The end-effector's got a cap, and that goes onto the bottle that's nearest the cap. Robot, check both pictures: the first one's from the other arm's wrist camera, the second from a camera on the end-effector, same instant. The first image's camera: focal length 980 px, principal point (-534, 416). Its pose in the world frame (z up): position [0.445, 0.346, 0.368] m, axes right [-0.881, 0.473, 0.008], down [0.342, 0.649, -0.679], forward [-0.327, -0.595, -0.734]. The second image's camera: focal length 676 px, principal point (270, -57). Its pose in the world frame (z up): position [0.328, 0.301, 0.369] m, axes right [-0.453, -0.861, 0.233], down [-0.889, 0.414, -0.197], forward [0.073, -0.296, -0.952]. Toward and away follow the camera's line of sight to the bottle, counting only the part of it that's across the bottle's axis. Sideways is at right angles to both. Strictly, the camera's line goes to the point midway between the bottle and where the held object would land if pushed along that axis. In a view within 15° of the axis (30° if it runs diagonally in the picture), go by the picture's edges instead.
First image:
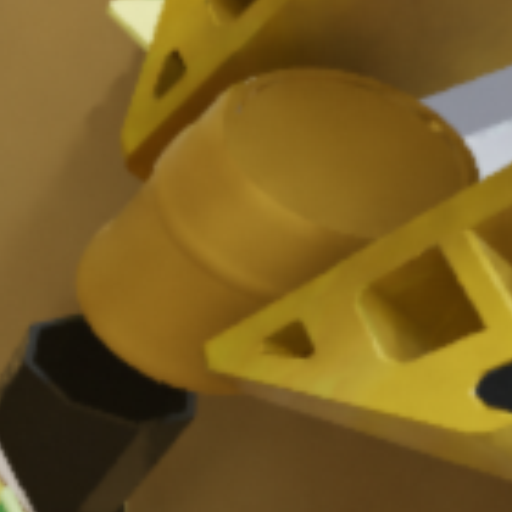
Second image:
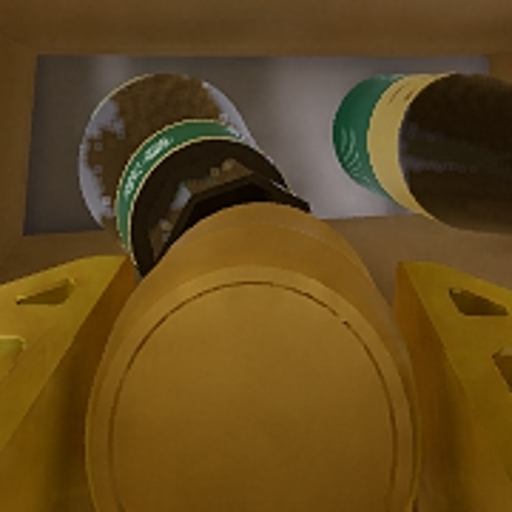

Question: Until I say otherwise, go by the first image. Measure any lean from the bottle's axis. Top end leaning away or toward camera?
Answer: toward

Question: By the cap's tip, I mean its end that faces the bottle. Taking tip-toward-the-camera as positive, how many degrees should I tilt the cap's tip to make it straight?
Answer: 12.3 degrees

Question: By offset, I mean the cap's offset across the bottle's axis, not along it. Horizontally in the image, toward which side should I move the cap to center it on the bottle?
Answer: The left.

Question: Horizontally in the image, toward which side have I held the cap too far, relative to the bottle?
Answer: The right.

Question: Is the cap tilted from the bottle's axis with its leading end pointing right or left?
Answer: Left

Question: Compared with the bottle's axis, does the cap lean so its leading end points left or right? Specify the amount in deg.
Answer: 7.7° left
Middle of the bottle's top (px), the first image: (111, 367)
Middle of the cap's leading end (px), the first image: (188, 302)
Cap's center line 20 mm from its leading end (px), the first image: (274, 220)
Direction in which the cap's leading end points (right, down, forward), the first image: [0.04, 0.48, 0.88]
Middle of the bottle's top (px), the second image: (243, 265)
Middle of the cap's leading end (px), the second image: (261, 329)
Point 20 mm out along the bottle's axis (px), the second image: (272, 303)
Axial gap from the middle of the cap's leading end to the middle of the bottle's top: 14.7 mm
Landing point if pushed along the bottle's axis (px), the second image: (241, 297)
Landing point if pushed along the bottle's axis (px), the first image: (140, 369)
